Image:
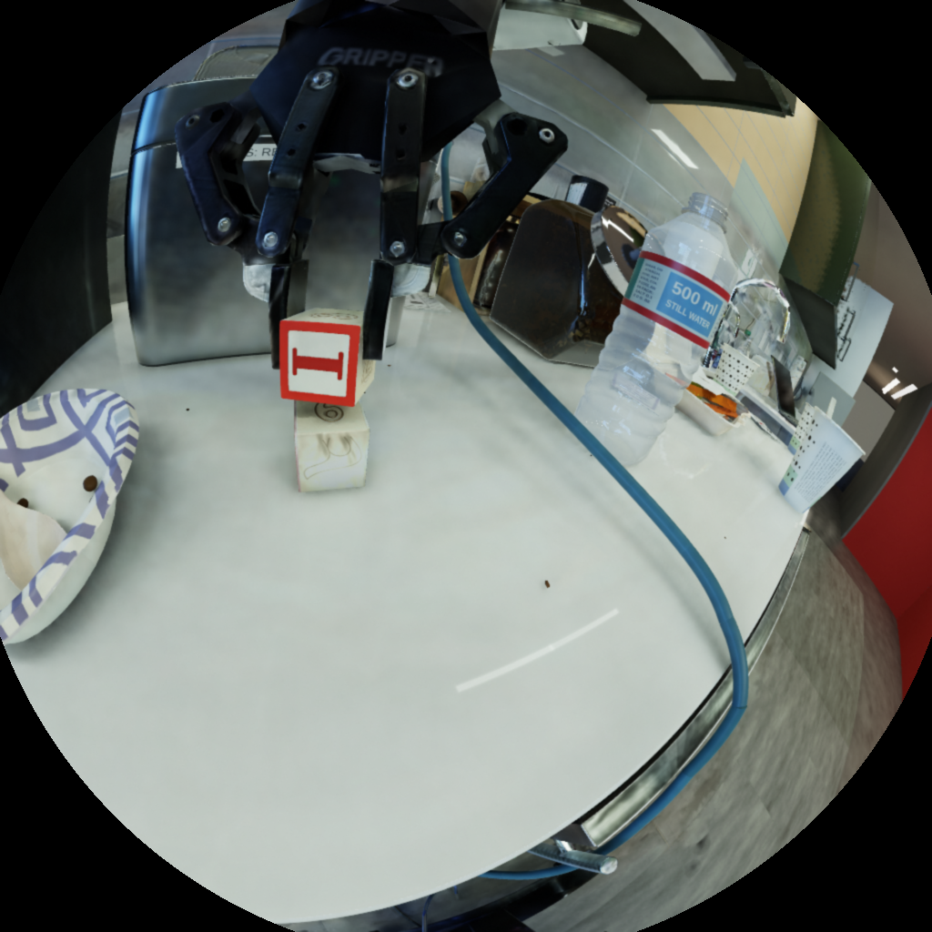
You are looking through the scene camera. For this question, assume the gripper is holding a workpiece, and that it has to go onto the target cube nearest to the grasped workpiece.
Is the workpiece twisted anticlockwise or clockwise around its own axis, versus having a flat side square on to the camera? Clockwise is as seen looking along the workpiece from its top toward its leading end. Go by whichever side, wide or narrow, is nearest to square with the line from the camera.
Clockwise
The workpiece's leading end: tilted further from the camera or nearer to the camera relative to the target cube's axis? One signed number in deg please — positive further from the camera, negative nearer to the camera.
-6
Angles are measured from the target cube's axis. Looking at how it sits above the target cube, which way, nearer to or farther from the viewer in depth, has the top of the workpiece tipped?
Away from the viewer
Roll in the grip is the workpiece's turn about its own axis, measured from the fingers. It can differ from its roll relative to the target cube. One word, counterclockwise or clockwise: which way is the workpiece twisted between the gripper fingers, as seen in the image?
clockwise
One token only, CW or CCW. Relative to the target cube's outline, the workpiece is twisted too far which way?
CW
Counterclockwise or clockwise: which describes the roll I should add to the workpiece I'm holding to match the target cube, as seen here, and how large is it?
Counterclockwise, 25°.
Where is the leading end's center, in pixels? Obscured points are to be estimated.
(330,387)
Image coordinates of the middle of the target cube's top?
(329,411)
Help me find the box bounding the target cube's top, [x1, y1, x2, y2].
[293, 392, 370, 434]
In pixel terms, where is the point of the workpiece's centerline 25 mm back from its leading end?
(332,326)
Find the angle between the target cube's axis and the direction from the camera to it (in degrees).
58 degrees
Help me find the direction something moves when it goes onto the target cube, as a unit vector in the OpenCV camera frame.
[-0.25, 0.76, 0.60]
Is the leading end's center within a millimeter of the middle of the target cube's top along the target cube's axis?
No
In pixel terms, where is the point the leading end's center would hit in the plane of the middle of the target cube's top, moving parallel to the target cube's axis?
(329,411)
